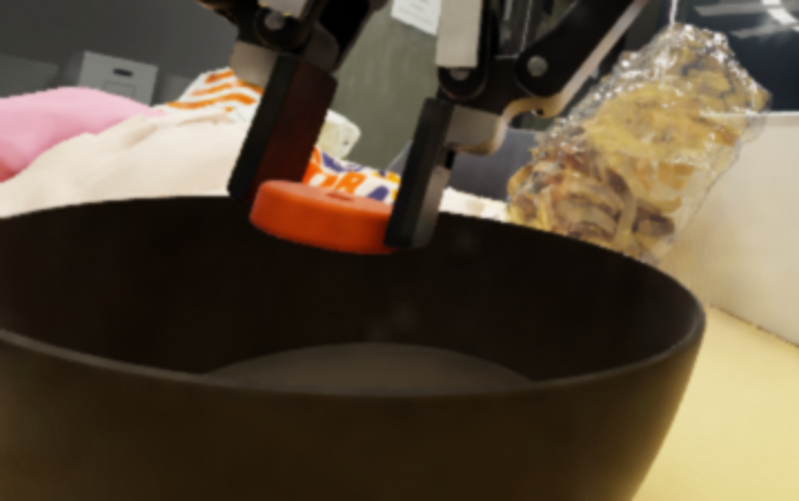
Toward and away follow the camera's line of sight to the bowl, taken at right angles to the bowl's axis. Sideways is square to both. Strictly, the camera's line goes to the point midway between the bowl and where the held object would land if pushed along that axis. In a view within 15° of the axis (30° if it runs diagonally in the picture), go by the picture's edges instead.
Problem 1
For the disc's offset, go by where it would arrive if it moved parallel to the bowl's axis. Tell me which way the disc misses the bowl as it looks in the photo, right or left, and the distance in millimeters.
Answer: Left, 20.0 millimeters

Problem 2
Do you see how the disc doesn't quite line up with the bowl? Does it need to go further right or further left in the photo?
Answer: It needs to go further right.

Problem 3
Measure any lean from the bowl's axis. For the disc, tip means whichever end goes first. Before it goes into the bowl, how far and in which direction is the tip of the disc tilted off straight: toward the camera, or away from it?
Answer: 2° toward the camera

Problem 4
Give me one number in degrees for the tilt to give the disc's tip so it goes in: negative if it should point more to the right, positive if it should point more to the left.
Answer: -7°

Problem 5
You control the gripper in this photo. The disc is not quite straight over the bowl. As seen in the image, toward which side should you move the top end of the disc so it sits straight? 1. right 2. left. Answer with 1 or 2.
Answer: 2

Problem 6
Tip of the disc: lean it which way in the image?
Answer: Right
